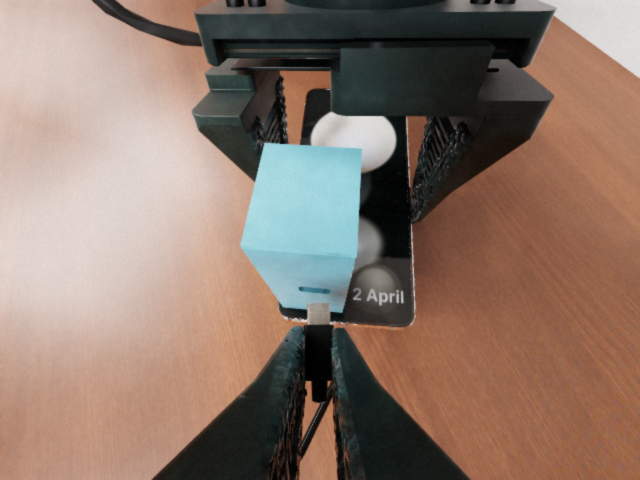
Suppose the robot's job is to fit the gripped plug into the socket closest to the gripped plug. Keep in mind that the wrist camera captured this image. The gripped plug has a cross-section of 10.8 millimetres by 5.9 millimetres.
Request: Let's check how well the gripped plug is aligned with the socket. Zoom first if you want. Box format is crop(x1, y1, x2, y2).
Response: crop(220, 260, 430, 470)
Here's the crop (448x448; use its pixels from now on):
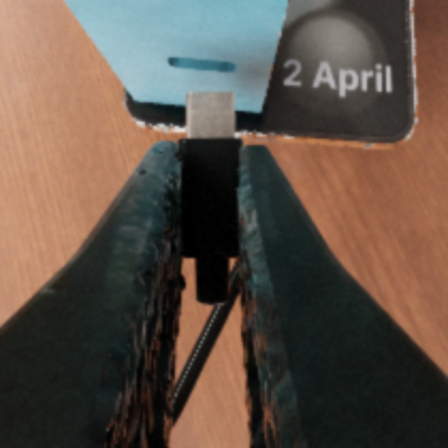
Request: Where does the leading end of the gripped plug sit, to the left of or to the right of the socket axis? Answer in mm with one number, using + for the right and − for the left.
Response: 1.9
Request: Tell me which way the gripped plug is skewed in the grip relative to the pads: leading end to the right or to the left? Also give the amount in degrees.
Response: 0°
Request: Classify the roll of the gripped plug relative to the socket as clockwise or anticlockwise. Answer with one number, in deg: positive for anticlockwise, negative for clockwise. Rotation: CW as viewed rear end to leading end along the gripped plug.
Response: 1
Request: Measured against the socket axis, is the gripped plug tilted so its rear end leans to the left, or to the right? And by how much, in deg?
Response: right, 7°
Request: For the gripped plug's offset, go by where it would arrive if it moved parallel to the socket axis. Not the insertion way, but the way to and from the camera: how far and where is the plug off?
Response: 5.4 mm too close to the camera
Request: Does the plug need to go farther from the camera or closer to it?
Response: Farther from the camera, by 5.4 mm.
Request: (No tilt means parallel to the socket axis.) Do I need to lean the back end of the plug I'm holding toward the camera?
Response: Yes.
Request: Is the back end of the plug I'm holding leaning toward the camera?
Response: No.
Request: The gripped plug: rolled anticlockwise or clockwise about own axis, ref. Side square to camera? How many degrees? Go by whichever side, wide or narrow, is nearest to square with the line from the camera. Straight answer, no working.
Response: anticlockwise, 3°
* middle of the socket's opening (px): (202, 64)
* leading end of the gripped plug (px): (210, 92)
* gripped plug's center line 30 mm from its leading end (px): (212, 290)
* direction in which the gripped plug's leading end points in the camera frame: [-0.01, -0.95, 0.31]
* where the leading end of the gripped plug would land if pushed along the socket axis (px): (213, 58)
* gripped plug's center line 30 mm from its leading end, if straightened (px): (189, 293)
